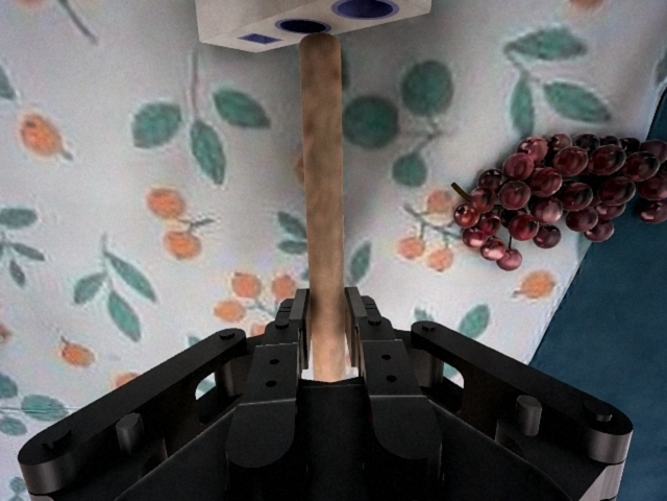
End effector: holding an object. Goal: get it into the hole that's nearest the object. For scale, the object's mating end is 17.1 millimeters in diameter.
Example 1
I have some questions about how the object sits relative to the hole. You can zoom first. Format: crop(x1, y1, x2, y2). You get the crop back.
crop(230, 0, 450, 220)
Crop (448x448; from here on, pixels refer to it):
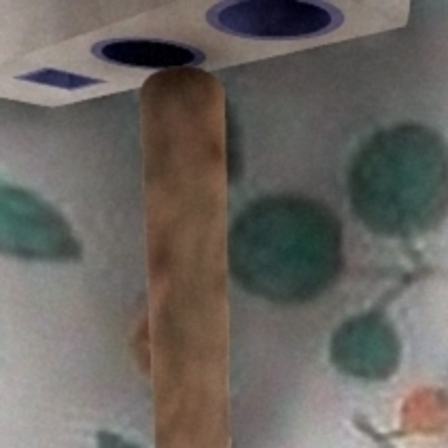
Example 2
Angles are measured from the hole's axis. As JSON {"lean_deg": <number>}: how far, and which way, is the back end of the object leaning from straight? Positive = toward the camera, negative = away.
{"lean_deg": 8}
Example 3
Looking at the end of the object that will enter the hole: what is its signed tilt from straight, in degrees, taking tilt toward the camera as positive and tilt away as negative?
-8°
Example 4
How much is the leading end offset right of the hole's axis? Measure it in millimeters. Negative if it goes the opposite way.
6
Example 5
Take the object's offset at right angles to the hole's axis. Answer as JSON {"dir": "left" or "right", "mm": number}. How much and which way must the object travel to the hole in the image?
{"dir": "left", "mm": 6}
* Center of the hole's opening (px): (148, 54)
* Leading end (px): (181, 72)
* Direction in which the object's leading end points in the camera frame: [-0.02, -0.97, -0.25]
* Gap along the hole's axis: 2 mm
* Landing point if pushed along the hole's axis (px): (181, 59)
